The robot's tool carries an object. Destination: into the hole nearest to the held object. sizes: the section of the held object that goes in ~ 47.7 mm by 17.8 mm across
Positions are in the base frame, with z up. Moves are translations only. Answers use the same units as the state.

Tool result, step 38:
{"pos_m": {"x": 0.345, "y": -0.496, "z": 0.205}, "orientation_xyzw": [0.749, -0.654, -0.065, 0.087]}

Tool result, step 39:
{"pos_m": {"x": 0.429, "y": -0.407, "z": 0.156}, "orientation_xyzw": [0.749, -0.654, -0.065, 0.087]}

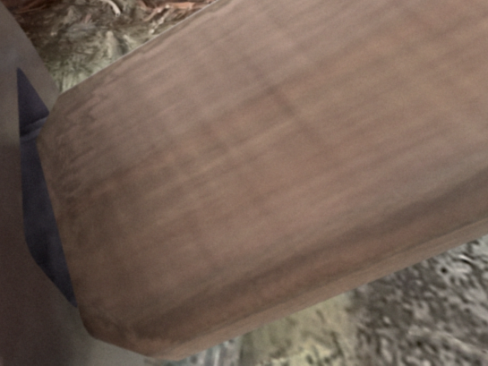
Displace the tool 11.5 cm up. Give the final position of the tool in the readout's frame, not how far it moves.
{"x": 0.429, "y": -0.407, "z": 0.271}
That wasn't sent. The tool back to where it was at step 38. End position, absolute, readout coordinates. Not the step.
{"x": 0.345, "y": -0.496, "z": 0.205}
